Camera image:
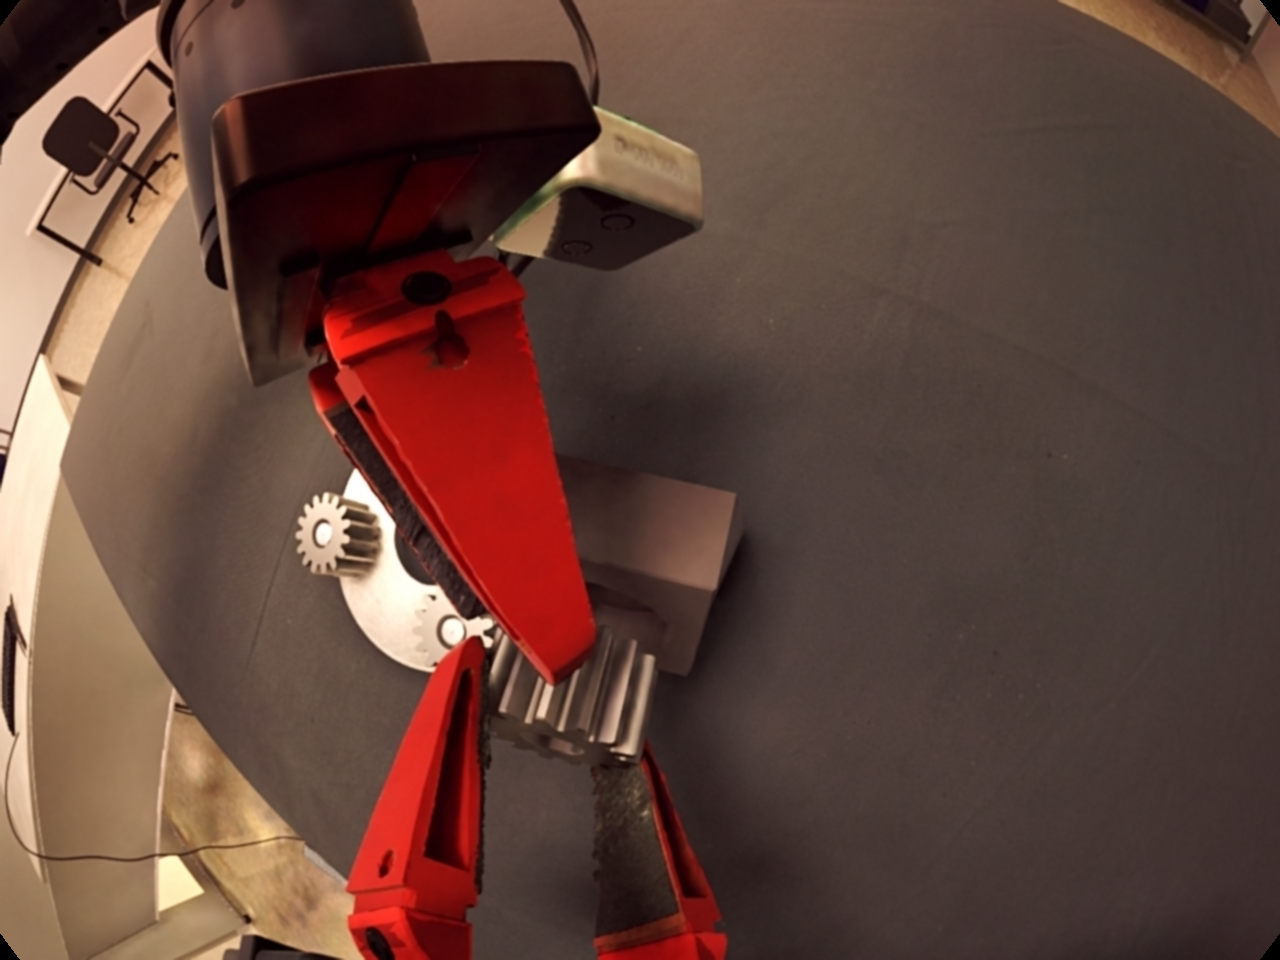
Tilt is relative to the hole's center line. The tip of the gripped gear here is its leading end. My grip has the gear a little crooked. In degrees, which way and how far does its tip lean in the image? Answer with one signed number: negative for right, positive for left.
3°

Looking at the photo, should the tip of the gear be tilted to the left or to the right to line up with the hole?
To the right.

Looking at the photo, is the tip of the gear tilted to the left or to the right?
To the left.

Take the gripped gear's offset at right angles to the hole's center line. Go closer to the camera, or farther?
Farther.

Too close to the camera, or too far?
Too close.

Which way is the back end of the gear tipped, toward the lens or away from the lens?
Toward the lens

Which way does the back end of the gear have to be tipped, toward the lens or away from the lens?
Away from the lens

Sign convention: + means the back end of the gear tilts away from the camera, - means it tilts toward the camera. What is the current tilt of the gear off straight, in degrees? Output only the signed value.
-4
